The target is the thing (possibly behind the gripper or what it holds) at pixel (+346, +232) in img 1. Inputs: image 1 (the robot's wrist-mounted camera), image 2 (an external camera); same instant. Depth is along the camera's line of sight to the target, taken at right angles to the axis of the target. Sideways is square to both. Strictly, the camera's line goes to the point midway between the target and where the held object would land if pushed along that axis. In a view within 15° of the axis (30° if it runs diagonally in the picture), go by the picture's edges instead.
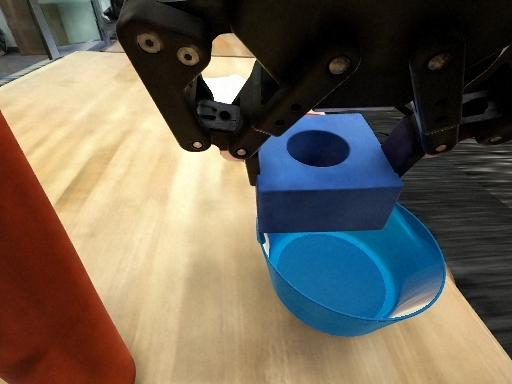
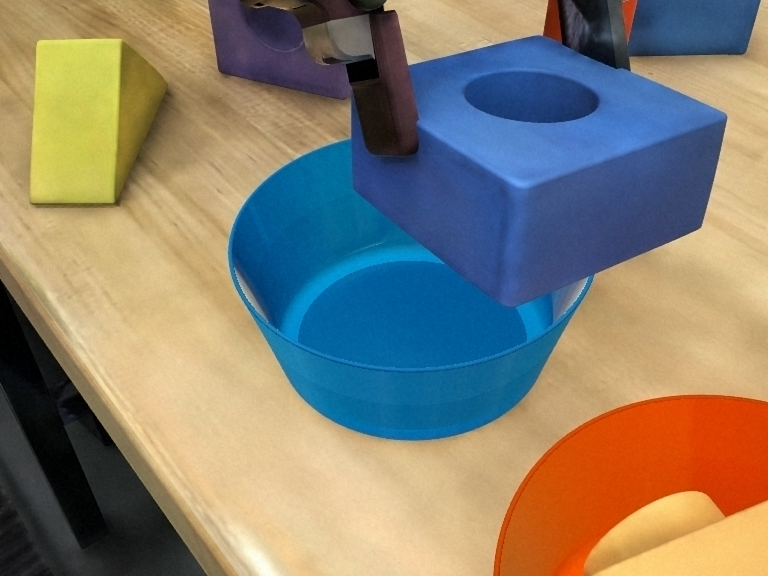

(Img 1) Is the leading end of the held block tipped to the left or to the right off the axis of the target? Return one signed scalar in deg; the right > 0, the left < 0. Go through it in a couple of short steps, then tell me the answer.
Leading end at (309, 189)
30 mm back along its center line: (315, 155)
If it were straight, that would be at (318, 152)
The difference has a component of 2.0 px to the left
At about 1.6 px/mm, that's 2.0 / 1.6 = 1.2 mm
Its back end leans asin(1.2 / 30) = 2° that way, so its leading end points to the right
Answer: 2

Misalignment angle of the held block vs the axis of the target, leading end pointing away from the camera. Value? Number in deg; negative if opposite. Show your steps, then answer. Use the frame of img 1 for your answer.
Leading end at (309, 189)
30 mm back along its center line: (315, 155)
If it were straight, that would be at (318, 152)
The difference has a component of 3.0 px nearer to the camera
At about 0.79 px/mm, that's 3.0 / 0.79 = 3.8 mm
Its back end leans asin(3.8 / 30) = 7° that way, so its leading end points further from the camera
Answer: 7

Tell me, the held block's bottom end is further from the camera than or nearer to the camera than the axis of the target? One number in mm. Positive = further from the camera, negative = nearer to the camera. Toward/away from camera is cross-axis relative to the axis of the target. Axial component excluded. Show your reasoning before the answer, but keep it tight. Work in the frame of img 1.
Img 1: leading end at (309, 189), target at (346, 232)
Img 2: leading end at (521, 210), target at (411, 234)
Let g be the gap along the axis, d the offset away from img 1's camera, and s the offset to the right in img 1
s ≈ -31.6 mm
In img 1 it looks 18.4 mm out along the axis: 0.74 g + 0.67 d + 0.08 s = 18.4
In img 2 it looks 7.6 mm out along the axis: 0.77 g - 0.62 d - 0.13 s = 7.6
Solving: g = 15.7 mm, d = 13.9 mm
Answer: 13.9

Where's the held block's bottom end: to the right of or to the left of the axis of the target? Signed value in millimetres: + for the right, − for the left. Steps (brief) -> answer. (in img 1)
Leading end at (309, 189), target at (346, 232)
Gap along the axis ≈ 15.7 mm
Pushed straight in, it lands at (306, 206)
Its miss has a component of 46.3 px to the left
Scale that way ≈ 1.47 px/mm
Offset = 46.3 / 1.47 = 31.5 mm
Answer: -31.5
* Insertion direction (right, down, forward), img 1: [-0.06, 0.78, 0.62]
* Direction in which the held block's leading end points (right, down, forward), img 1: [0.03, 0.72, 0.70]
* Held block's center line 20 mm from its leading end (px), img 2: (528, 150)
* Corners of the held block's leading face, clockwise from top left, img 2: (348, 192), (532, 134), (706, 228), (506, 315)
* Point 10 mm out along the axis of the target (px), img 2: (411, 210)
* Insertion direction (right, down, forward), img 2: [0.02, 0.73, 0.68]
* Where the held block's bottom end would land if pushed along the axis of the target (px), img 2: (517, 249)

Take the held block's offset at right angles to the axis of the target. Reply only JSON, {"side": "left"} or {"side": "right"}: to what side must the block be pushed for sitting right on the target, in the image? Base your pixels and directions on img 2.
{"side": "left"}
